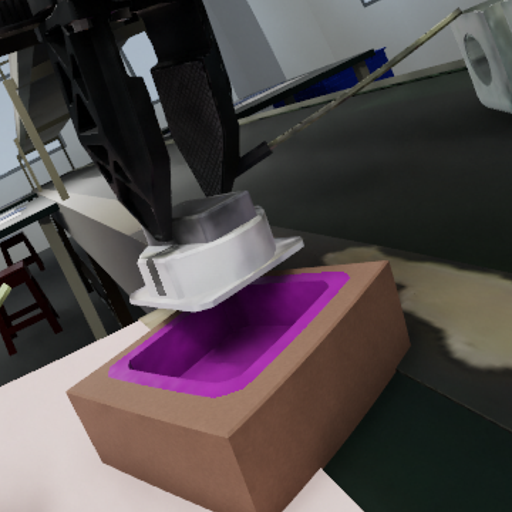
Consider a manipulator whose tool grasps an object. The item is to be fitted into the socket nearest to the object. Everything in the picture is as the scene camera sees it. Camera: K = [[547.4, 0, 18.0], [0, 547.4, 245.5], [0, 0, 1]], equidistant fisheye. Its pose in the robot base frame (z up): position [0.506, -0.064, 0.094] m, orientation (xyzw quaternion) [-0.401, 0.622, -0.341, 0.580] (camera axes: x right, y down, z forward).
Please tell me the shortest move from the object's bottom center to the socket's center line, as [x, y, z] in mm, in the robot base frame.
[-26.8, 10.2, 0.0]
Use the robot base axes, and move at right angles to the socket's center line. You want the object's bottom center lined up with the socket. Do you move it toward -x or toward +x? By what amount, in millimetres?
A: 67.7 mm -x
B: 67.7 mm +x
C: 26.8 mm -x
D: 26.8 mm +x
C
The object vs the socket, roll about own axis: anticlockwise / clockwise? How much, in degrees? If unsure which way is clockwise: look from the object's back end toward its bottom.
clockwise, 6°
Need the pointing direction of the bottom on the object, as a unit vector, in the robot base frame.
[0.00, 0.06, -1.00]
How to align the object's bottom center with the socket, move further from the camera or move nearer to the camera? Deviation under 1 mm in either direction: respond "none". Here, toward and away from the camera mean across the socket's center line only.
nearer
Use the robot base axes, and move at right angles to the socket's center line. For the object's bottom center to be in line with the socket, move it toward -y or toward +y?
+y
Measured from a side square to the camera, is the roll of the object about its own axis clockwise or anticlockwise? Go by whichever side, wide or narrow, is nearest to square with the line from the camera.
anticlockwise
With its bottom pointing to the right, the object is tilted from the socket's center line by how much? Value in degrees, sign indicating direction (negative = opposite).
-3
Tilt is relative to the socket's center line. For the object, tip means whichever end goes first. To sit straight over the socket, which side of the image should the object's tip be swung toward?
Right
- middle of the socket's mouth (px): (227, 326)
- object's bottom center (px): (217, 277)
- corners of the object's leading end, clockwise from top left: (125, 306), (225, 248), (313, 244), (205, 318)
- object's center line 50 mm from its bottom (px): (164, 140)
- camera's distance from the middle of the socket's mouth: 16.7 cm
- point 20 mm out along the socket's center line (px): (202, 266)
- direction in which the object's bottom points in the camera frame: [0.40, 0.91, 0.10]
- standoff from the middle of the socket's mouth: 6.3 mm
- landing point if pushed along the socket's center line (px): (224, 293)
